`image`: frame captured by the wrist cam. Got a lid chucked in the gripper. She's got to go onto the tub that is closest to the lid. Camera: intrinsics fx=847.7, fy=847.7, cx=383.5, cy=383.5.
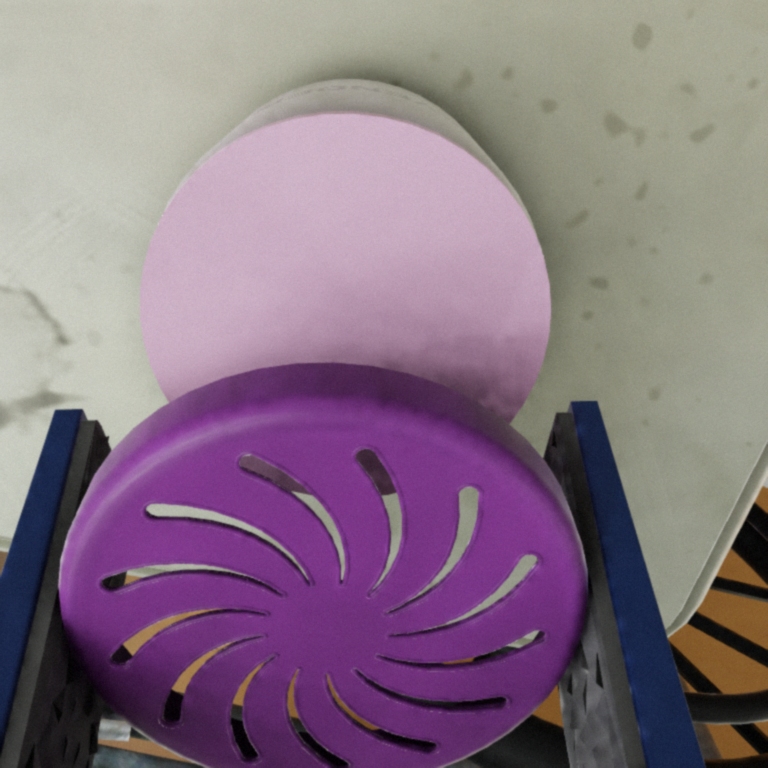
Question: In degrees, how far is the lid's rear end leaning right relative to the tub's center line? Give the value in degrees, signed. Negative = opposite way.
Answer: 1
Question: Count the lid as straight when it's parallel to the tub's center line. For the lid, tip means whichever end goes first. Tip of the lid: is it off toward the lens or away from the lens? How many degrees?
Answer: Toward the lens, 4°
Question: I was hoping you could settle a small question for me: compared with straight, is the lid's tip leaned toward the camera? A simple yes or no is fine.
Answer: Yes
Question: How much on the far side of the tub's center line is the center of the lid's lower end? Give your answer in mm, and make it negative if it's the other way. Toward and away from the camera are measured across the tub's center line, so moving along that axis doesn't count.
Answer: 24.8
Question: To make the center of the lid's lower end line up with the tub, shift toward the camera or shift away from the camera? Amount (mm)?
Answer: Toward, 24.8 mm
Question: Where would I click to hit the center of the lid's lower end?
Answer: (328, 580)
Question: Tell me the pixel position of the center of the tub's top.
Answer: (346, 326)
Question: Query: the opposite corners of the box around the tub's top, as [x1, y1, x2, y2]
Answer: [138, 114, 550, 497]
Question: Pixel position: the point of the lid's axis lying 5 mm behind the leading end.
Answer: (327, 609)
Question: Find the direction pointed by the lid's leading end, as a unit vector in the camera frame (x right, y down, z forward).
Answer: [-0.03, -0.50, 0.86]
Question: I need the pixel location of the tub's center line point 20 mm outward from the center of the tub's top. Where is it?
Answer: (342, 389)
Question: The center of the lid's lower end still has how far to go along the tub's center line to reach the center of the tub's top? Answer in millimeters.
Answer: 23.9 mm
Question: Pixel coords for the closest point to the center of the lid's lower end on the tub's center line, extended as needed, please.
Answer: (341, 404)
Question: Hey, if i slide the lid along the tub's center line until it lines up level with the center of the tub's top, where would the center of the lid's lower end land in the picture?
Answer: (335, 478)
